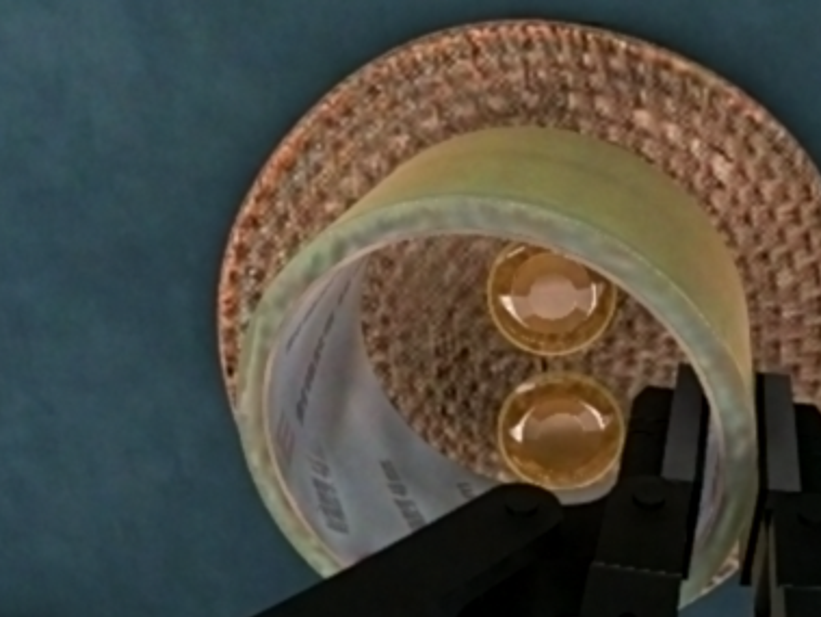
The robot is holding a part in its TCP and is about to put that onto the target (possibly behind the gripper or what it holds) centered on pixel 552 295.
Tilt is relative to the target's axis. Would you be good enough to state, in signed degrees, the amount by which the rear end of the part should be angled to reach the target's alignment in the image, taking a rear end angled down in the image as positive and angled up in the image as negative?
-10°

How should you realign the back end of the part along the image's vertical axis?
Tilt it up

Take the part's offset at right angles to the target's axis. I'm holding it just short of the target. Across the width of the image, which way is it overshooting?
To the left.

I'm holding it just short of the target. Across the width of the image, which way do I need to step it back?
To the right.

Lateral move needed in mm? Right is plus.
5 mm

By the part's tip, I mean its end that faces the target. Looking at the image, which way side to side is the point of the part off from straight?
Right

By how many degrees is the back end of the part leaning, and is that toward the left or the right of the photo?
11°, toward the left.

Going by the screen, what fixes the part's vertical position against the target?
Bring it higher

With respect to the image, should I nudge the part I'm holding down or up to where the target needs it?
up

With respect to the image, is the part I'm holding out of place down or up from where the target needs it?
down
